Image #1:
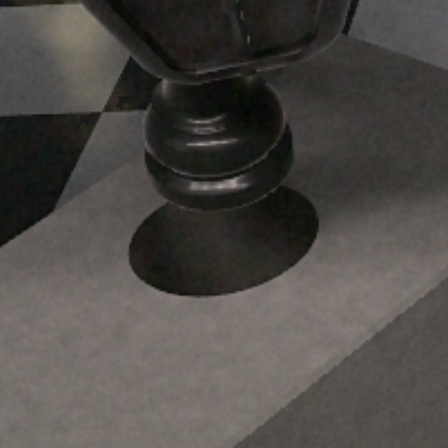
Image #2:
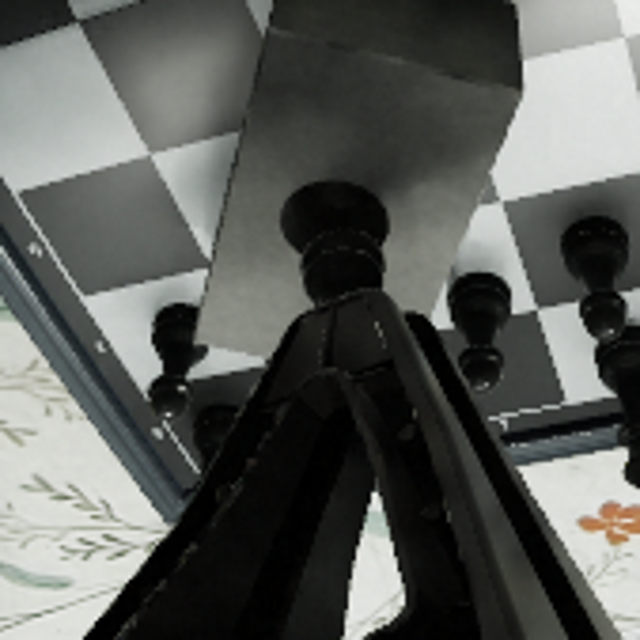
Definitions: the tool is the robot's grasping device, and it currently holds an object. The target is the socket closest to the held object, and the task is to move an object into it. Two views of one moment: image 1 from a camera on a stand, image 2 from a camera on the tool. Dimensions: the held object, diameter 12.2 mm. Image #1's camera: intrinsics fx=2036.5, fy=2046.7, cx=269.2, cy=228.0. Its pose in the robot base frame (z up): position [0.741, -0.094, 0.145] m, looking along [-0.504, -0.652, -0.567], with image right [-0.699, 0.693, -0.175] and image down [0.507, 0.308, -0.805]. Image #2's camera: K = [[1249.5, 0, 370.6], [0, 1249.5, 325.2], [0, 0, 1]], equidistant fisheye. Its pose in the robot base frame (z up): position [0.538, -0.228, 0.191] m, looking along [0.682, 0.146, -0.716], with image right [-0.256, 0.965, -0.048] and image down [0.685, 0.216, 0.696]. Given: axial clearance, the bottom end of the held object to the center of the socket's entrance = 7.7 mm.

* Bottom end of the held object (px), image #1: x=222, y=165
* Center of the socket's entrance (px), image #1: x=223, y=236
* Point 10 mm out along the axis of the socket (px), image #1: x=200, y=138
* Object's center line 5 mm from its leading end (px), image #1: x=213, y=117
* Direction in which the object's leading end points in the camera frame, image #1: [0.13, 0.75, 0.65]
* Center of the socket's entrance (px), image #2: x=334, y=223
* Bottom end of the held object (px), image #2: x=342, y=258
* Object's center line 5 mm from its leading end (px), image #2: x=343, y=283
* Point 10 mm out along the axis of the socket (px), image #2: x=329, y=267
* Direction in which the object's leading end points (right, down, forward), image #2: [-0.04, -0.74, 0.67]
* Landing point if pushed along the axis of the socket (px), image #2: x=345, y=224
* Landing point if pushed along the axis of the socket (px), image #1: x=239, y=241

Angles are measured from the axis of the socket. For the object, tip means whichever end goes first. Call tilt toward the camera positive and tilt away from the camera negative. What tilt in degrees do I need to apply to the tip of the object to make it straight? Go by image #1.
+6°

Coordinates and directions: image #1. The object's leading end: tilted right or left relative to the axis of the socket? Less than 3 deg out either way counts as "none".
none

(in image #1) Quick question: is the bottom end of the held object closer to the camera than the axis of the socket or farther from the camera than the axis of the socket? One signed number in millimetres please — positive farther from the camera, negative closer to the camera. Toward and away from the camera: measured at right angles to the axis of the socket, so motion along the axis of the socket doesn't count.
-1.2
